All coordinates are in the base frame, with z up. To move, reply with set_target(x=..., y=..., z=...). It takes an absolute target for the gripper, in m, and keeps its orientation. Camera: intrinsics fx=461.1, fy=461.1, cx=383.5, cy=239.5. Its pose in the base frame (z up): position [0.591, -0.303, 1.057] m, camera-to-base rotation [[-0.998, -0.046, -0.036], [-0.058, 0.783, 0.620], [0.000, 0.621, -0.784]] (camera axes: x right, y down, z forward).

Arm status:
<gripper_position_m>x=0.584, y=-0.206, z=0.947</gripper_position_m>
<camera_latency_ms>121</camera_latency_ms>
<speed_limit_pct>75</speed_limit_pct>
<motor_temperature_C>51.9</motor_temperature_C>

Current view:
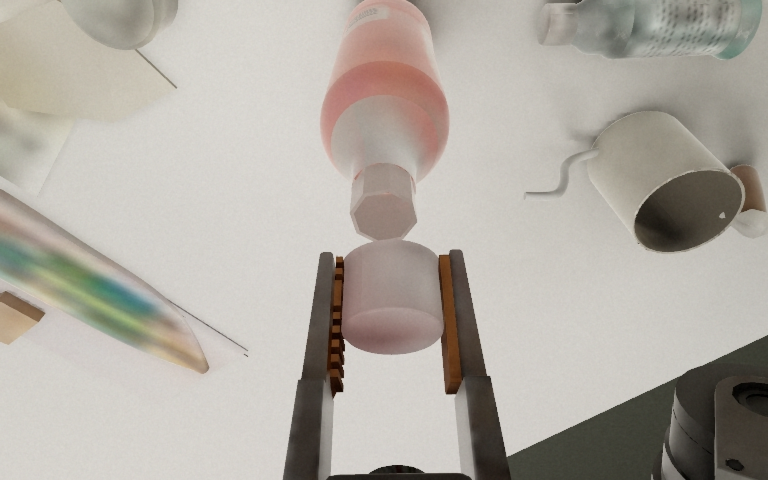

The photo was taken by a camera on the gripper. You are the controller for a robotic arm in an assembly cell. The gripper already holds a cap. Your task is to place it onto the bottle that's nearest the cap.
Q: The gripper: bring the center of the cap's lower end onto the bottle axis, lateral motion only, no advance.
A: set_target(x=0.587, y=-0.208, z=0.947)
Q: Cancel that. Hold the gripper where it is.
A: set_target(x=0.584, y=-0.206, z=0.947)
